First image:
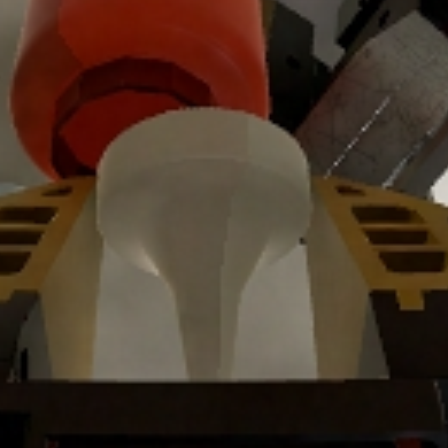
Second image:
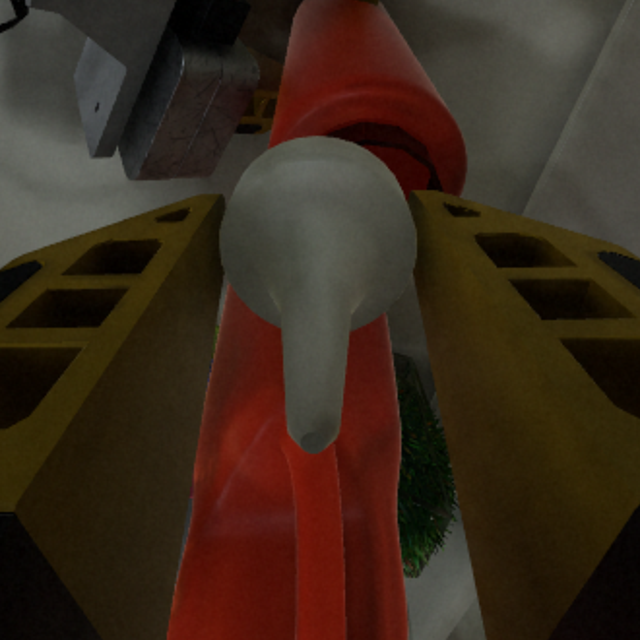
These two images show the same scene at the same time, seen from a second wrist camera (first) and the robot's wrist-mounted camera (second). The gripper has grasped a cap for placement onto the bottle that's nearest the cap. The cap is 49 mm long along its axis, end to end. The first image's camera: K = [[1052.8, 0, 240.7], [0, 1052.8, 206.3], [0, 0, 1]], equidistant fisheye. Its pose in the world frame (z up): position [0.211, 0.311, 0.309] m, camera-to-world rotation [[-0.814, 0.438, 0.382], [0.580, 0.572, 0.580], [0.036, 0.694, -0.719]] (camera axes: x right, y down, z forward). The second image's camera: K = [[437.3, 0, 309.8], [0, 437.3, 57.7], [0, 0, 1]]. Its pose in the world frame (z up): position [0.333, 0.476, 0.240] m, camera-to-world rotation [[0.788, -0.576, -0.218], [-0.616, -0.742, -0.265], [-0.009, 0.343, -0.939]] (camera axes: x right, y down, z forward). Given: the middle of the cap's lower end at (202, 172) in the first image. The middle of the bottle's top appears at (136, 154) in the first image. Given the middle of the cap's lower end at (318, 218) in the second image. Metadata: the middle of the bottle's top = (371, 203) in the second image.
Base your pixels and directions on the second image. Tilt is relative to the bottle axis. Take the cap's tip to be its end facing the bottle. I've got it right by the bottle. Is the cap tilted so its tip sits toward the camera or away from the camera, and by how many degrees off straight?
Tip away from the camera, 11°
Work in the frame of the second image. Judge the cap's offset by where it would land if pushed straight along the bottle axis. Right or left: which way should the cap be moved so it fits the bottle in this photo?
right
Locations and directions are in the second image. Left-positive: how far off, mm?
13 mm
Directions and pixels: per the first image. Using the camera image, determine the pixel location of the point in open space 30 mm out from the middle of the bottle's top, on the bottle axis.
(130, 267)
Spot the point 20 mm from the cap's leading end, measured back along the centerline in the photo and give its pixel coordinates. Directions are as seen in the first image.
(205, 260)
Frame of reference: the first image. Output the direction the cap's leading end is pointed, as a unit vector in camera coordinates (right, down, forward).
[-0.05, -0.82, 0.58]
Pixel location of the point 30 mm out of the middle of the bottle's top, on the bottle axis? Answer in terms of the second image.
(393, 315)
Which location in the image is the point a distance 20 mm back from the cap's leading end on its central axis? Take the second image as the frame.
(316, 276)
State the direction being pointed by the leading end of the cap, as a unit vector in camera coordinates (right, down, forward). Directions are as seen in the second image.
[0.03, -0.16, 0.99]
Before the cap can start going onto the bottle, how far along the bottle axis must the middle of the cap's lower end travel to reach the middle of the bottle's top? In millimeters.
5 mm
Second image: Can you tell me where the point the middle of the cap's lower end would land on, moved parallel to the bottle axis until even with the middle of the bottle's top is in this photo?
(317, 203)
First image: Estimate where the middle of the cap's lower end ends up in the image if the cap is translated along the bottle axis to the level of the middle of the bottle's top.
(202, 154)
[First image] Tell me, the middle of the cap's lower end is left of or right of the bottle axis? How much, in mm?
13 mm right
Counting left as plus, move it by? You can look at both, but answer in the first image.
13 mm
